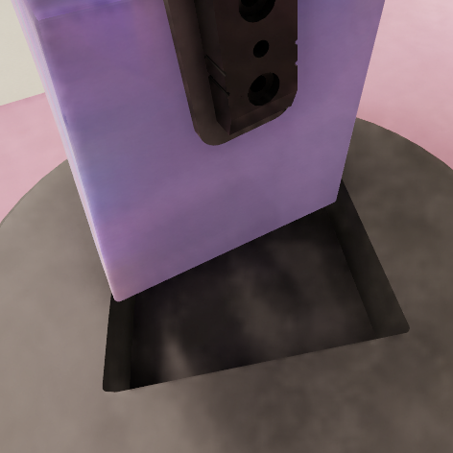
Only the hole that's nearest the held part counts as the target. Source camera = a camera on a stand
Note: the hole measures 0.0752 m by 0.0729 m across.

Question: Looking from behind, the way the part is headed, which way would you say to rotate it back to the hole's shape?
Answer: Clockwise.

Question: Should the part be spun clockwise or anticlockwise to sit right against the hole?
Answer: clockwise

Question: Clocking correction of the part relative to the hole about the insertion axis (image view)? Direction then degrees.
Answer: CW 19 deg

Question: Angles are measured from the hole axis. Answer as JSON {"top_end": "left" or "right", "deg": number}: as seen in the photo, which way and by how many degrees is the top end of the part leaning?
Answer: {"top_end": "right", "deg": 2}

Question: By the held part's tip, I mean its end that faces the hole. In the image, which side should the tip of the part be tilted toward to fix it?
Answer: Right

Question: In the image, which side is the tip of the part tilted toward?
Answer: Left

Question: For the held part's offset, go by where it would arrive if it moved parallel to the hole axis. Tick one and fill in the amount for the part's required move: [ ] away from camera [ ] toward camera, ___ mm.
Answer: Toward camera, 29.0 mm

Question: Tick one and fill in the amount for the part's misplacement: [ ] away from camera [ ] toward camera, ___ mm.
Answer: Away from camera, 29.0 mm

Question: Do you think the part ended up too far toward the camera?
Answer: No

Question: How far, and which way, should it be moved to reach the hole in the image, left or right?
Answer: 12.5 mm right

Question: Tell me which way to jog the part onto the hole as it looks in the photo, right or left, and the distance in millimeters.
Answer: Right, 12.5 millimeters

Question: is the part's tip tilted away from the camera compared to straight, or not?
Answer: yes

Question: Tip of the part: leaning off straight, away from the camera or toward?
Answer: Away

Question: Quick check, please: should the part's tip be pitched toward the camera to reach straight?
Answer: Yes
